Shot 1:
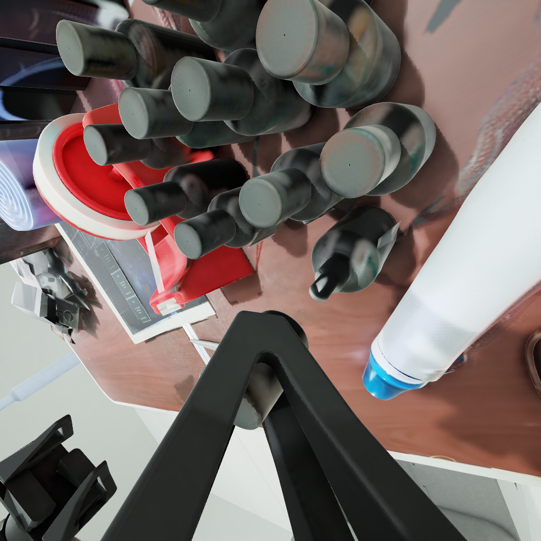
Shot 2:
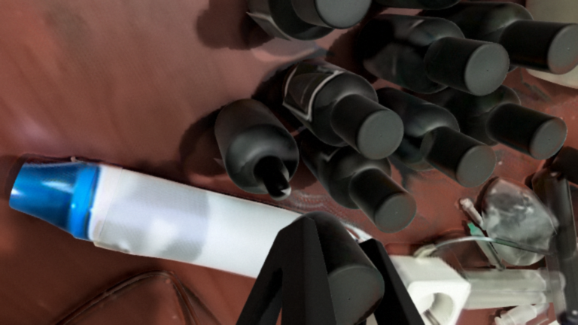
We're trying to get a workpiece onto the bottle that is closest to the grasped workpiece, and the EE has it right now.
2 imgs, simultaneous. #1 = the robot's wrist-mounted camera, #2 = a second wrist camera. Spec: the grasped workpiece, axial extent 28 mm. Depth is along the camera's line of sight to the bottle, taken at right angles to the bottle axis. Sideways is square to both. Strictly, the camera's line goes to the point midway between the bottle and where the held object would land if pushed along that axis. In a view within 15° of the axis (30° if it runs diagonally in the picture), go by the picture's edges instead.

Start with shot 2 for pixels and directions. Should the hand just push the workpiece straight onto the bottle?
Yes. It's lined up and straight, so guide it straight on.
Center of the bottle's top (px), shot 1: (318, 292)
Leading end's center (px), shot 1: (281, 335)
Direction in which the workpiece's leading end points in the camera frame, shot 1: [0.53, -0.42, 0.74]
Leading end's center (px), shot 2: (312, 238)
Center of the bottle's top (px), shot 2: (280, 190)
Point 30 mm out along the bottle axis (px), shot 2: (302, 231)
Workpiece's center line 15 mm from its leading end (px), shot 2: (329, 267)
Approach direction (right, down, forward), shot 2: [-0.27, -0.38, 0.88]
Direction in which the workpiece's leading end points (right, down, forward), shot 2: [-0.28, -0.37, 0.88]
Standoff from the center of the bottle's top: 33.3 mm
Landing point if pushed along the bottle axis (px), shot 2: (285, 191)
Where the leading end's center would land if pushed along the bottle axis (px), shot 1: (320, 288)
